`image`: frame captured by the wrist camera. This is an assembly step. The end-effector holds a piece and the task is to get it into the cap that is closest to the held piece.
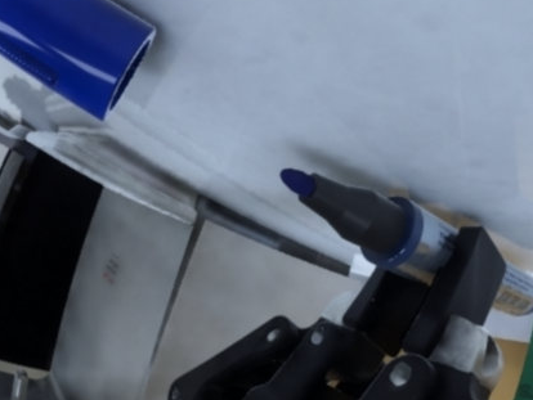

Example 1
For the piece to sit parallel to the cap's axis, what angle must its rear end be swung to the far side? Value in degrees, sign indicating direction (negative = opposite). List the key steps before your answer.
Leading end at (280, 171)
50 mm back along its center line: (430, 252)
If it were straight, that would be at (432, 245)
The difference has a component of 1.0 px to the near side
At about 2.71 px/mm, that's 1.0 / 2.71 = 0.4 mm
Its rear end leans asin(0.4 / 50) = 0° that way
So: 0
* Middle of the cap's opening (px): (129, 74)
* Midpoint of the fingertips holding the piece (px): (454, 242)
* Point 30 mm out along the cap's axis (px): (273, 157)
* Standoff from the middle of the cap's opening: 33.9 mm
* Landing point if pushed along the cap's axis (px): (125, 85)
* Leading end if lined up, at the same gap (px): (290, 166)
